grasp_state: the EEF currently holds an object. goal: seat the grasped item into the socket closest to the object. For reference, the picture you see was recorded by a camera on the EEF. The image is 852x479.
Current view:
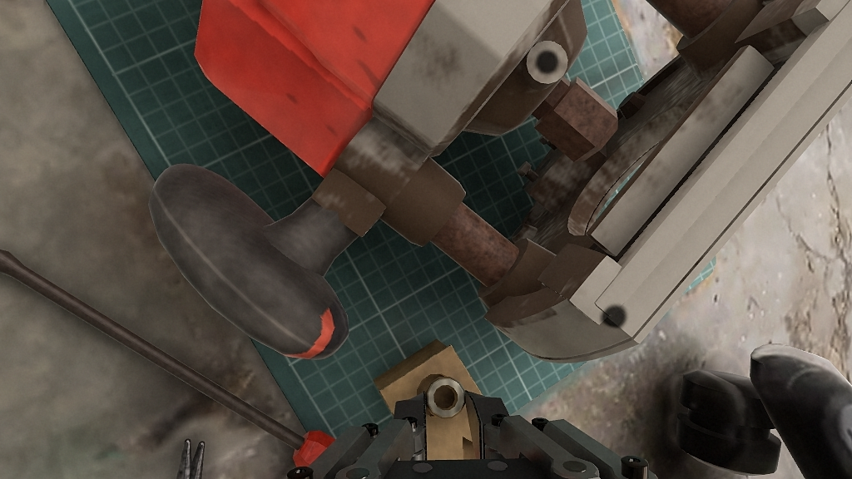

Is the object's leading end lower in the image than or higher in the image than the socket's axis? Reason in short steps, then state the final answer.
Leading end at (444, 397), socket at (437, 395)
Gap along the axis ≈ 3.6 mm
Pushed straight in, it lands at (443, 397)
Its miss has a component of 2.1 px toward the bottom of the picture
Scale that way ≈ 2.19 px/mm
Offset = 2.1 / 2.19 = 1.0 mm
So: Lower
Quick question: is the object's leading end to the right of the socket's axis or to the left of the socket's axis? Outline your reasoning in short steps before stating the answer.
Leading end at (444, 397), socket at (437, 395)
Gap along the axis ≈ 3.6 mm
Pushed straight in, it lands at (443, 397)
Its miss has a component of 6.2 px to the right
Scale that way ≈ 2.07 px/mm
Offset = 6.2 / 2.07 = 3.0 mm
So: Right
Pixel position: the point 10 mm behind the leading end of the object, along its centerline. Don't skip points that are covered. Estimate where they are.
(445, 397)
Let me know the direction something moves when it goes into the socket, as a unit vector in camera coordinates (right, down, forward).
[-0.09, 0.28, 0.96]
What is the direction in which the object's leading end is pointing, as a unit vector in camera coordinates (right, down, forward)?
[-0.01, 0.31, 0.95]
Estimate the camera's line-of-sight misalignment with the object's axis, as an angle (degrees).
3
